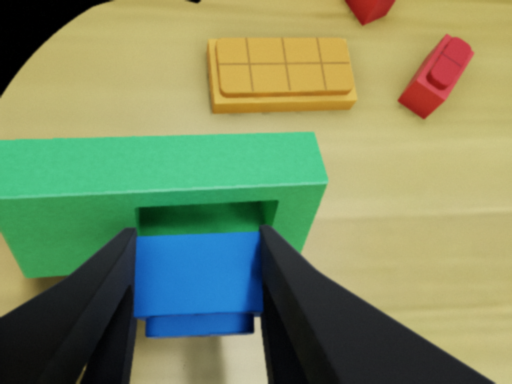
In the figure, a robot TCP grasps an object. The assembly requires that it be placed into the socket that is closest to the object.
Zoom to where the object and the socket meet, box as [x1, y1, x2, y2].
[10, 94, 300, 384]
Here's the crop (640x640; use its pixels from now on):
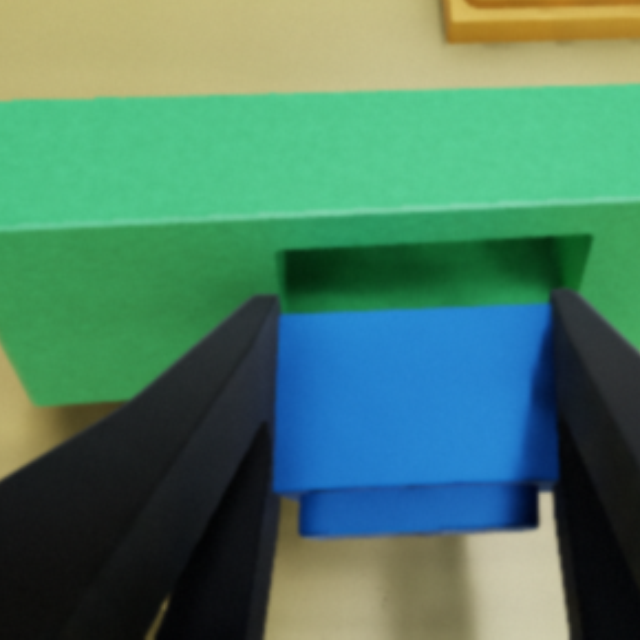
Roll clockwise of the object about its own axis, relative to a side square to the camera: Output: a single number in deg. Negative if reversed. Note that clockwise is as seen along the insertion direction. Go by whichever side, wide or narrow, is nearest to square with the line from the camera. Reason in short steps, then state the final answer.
Across its leading end, its midline runs from (287, 330) to (553, 319)
Square to the camera, that would run from (284, 326) to (552, 322)
So it's rolled about 6° anticlockwise
=> -6
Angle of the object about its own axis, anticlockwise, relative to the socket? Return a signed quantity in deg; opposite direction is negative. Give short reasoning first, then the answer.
Across its leading end, its midline runs from (287, 330) to (553, 319)
Matched to the socket, that would run from (283, 325) to (551, 324)
So it's rolled about 9° anticlockwise
=> 9
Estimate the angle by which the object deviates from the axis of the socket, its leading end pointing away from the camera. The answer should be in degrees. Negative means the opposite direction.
-17
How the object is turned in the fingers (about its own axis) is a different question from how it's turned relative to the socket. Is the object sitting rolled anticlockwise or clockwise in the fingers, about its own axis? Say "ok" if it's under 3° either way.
Anticlockwise
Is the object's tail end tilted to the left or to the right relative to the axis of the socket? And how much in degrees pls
5° left
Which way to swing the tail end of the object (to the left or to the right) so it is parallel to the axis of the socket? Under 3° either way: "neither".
Right
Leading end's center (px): (420, 324)
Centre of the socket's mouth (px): (434, 290)
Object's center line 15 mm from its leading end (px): (420, 453)
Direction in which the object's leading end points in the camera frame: [-0.04, -0.95, 0.32]
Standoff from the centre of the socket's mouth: 4.5 mm
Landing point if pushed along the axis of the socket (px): (417, 292)
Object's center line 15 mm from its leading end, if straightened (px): (431, 441)
